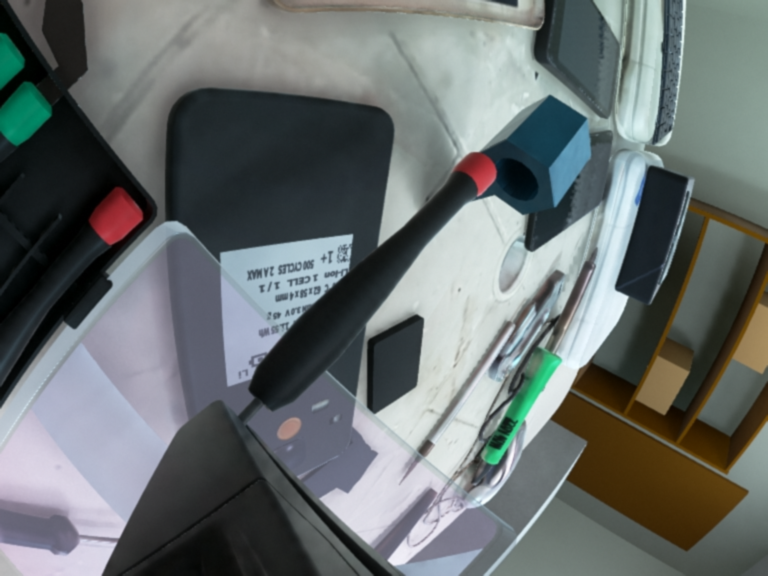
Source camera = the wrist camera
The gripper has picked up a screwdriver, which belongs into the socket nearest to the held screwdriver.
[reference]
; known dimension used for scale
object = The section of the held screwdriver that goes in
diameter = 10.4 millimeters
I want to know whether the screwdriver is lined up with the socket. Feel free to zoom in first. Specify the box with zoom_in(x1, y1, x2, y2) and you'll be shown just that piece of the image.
zoom_in(350, 40, 590, 280)
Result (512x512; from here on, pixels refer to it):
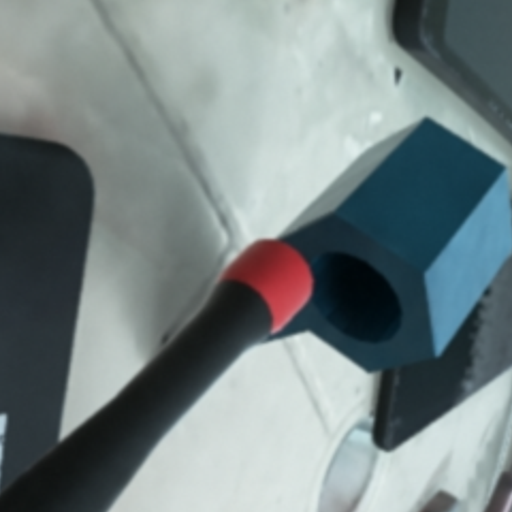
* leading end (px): (279, 271)
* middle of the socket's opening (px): (353, 298)
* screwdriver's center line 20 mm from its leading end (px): (203, 350)
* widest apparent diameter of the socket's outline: 112 px
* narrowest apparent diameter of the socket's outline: 71 px
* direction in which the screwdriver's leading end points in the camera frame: [0.59, -0.65, 0.47]
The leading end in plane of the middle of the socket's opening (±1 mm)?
no
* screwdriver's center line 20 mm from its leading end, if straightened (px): (189, 364)
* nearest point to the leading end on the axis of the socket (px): (319, 337)
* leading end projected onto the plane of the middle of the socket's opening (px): (315, 234)
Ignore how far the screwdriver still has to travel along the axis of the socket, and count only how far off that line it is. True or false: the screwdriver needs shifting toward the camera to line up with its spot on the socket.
False
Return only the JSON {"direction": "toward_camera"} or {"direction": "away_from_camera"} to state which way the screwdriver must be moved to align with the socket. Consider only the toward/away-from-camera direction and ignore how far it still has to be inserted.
{"direction": "away_from_camera"}
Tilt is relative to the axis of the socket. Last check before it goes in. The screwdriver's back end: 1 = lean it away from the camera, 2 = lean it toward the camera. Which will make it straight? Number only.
1
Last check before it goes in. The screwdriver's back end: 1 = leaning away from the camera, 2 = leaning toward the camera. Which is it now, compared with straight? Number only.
2
